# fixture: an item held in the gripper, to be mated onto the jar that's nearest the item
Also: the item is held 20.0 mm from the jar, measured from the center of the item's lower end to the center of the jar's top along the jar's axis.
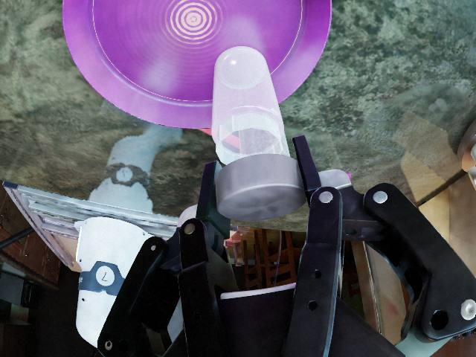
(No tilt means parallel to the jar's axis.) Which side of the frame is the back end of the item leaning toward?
Right
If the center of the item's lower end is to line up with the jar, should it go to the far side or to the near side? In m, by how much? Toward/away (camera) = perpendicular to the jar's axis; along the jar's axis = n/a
0.0023 m to the far side
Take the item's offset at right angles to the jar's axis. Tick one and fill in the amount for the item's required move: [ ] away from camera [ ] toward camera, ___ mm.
Away from camera, 2.3 mm
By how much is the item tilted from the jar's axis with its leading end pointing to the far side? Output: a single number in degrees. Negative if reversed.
-6
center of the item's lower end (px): (259, 178)
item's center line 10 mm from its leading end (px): (261, 196)
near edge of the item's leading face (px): (257, 154)
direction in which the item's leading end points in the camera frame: [-0.10, -0.88, 0.47]
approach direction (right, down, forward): [-0.05, -0.83, 0.56]
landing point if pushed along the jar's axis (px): (255, 147)
